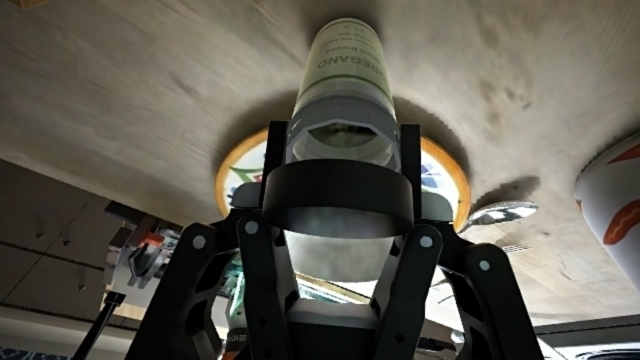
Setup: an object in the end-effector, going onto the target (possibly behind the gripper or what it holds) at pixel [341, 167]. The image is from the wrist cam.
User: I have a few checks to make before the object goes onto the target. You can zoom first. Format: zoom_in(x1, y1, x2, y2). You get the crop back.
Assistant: zoom_in(240, 20, 470, 250)
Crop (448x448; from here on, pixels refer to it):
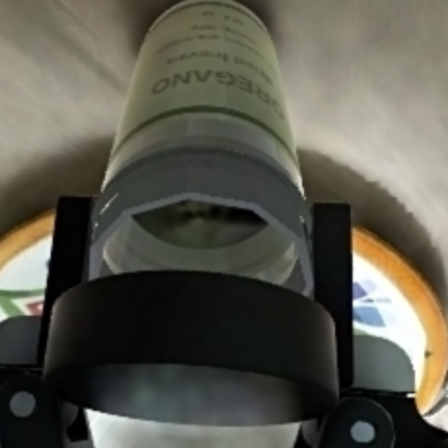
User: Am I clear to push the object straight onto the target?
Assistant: No. Swing the object's back end 20 degrees toward the camera, pivoting on its leading end. Then push it straight on.
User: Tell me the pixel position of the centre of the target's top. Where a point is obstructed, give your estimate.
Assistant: x=196, y=287
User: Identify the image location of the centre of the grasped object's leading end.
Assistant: x=190, y=329
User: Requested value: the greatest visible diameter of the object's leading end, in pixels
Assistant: 281 px
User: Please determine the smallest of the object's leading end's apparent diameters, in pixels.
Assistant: 99 px
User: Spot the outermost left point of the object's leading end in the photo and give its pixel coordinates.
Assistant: x=56, y=320
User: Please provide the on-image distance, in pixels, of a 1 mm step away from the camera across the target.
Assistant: 3.6
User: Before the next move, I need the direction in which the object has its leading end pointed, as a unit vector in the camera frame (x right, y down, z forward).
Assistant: [0.09, -0.92, 0.37]
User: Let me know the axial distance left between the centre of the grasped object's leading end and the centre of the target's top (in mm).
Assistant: 10.5 mm
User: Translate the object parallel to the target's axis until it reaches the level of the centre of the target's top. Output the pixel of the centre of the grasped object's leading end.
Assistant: x=193, y=289
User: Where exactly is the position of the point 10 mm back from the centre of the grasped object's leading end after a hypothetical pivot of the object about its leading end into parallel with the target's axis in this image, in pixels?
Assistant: x=187, y=374
